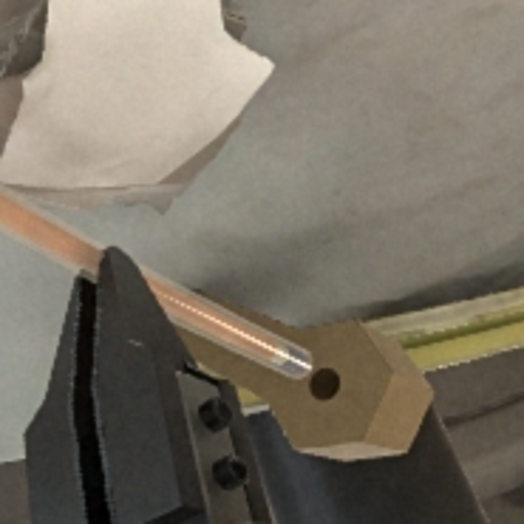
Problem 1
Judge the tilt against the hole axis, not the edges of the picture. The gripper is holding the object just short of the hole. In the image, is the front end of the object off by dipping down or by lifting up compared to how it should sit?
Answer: down
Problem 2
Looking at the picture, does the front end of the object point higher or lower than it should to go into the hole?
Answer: lower
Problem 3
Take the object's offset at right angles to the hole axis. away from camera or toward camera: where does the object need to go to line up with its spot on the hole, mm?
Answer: away from camera, 9.7 mm
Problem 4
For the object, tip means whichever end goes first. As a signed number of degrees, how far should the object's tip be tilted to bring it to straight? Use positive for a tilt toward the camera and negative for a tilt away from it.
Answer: -8.4°
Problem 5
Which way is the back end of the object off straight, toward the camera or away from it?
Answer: Away from the camera, by 8.4°.
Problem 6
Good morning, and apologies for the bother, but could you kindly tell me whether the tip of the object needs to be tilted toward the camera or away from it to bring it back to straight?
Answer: Away
